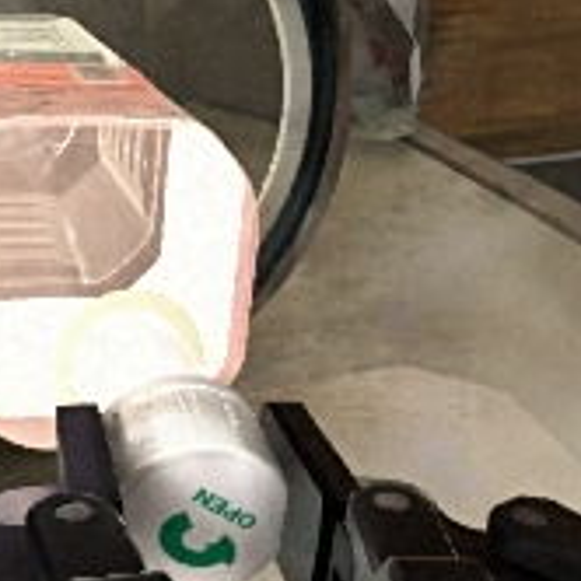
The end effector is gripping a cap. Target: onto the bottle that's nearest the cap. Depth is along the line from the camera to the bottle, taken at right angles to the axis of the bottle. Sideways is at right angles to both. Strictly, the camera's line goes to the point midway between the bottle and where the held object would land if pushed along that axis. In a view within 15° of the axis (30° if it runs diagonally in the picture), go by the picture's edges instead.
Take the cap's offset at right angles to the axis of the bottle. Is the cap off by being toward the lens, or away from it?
Toward the lens, 3.1 mm.
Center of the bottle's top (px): (153, 411)
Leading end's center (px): (172, 452)
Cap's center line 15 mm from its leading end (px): (186, 499)
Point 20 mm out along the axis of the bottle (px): (178, 465)
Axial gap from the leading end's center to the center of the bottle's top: 20.2 mm
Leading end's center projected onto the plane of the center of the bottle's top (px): (147, 398)
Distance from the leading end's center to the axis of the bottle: 3.1 mm
